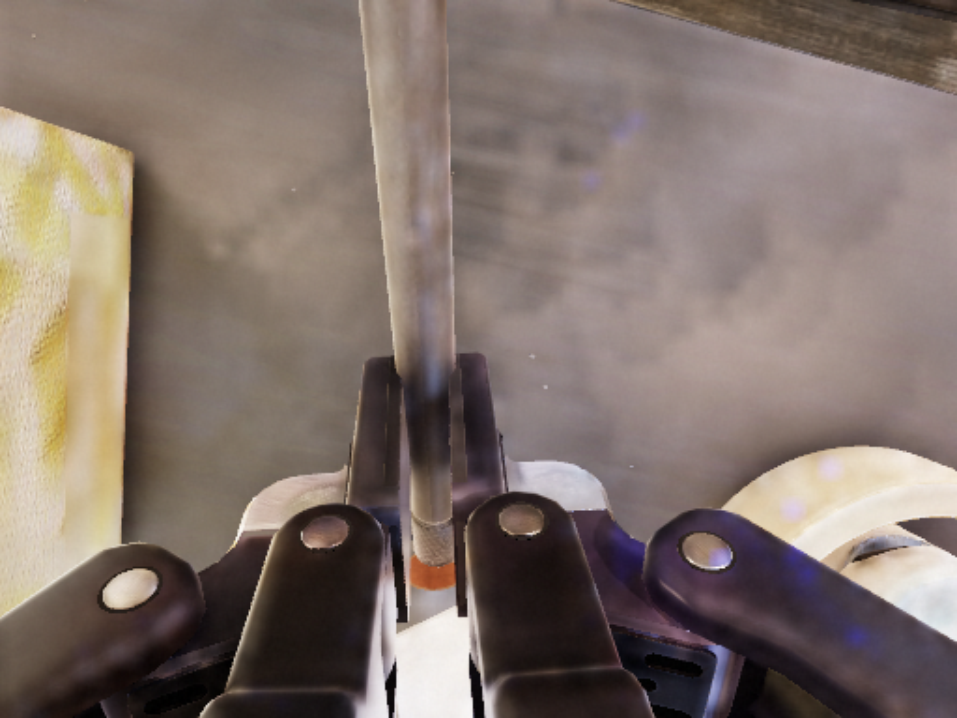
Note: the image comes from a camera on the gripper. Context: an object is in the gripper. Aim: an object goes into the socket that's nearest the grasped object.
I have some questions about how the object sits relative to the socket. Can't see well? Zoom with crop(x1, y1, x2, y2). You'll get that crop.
crop(350, 370, 620, 640)
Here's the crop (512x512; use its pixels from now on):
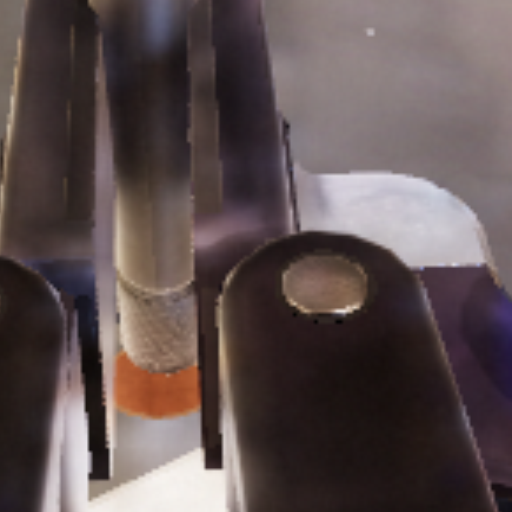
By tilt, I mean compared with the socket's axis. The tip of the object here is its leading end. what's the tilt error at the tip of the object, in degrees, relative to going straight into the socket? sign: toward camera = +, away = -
-22°
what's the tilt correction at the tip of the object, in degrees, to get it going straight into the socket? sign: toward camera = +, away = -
+22°
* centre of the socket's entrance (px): (164,377)
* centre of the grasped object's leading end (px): (165,342)
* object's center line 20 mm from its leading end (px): (158,226)
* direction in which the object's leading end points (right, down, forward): [-0.01, 0.74, 0.67]
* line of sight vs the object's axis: 33°
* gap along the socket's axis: 5 mm
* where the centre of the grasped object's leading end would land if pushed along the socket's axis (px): (168,378)
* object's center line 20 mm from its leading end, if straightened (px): (152,176)
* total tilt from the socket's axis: 22°
